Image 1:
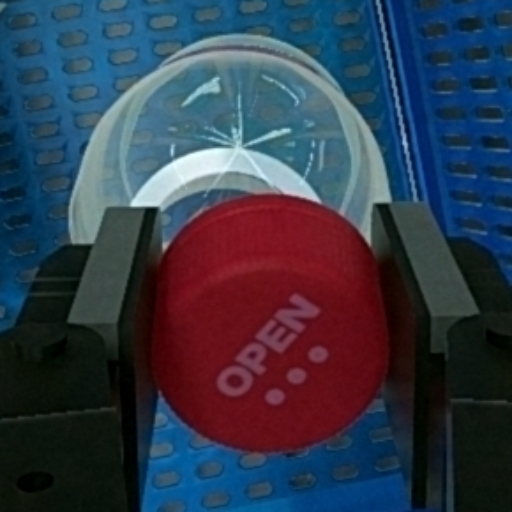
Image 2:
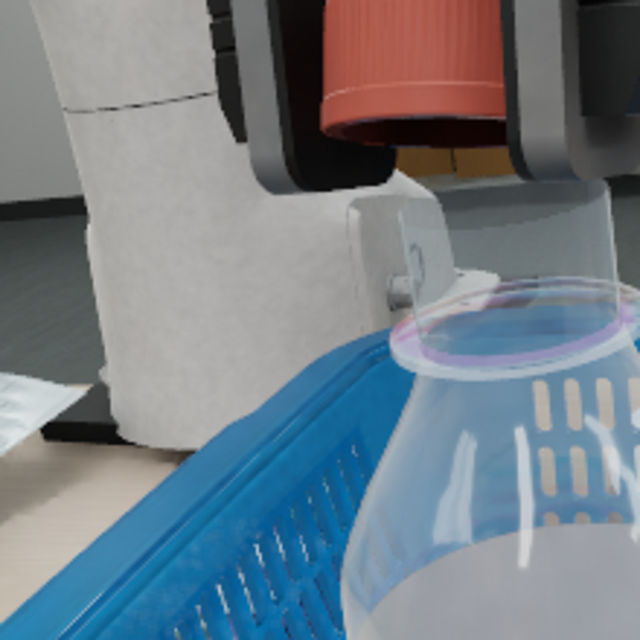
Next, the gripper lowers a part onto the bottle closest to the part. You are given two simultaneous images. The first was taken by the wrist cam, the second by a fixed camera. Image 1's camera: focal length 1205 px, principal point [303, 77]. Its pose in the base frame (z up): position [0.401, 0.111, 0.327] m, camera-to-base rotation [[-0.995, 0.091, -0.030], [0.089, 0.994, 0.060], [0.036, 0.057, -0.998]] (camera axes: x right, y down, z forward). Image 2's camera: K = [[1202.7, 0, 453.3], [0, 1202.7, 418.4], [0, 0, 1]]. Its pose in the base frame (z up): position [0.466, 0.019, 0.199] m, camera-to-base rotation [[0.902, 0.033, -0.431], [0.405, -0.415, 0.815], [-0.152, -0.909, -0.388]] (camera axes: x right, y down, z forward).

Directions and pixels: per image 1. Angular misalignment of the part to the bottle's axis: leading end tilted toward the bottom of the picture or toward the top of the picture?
Up
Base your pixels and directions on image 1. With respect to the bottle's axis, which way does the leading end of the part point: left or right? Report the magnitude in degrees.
Left, 1 deg
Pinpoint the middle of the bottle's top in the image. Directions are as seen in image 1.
[226, 257]
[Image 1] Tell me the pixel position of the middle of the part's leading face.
[268, 292]
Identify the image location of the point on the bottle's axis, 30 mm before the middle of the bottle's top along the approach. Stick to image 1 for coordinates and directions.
[219, 308]
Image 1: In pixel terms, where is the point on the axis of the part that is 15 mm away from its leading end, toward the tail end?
[271, 363]
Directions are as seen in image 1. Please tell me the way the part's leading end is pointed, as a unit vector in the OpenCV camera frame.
[-0.05, -0.39, 0.92]
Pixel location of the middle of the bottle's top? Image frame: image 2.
[518, 318]
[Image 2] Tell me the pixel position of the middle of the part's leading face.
[446, 133]
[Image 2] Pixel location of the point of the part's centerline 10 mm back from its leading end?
[446, 45]
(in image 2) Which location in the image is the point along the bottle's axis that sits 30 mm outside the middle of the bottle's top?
[483, 65]
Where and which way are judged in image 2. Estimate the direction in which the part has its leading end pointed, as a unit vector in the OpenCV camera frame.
[-0.01, 1.00, 0.10]
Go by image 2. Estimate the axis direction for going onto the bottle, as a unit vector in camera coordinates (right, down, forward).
[0.15, 0.91, 0.39]
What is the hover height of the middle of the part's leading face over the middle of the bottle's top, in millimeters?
22.7 mm
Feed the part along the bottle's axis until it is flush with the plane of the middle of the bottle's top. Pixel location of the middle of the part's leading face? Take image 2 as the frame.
[474, 317]
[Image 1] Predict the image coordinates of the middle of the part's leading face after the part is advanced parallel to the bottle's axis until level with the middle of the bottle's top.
[267, 256]
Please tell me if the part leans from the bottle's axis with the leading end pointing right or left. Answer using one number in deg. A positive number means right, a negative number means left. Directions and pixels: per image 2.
-9
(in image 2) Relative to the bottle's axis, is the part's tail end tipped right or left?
Right
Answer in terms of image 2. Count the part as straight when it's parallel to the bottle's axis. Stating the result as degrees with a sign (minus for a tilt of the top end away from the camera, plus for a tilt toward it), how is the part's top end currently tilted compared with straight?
-18°
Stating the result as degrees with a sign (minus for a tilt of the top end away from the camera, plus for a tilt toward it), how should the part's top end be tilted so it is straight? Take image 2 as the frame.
+18°
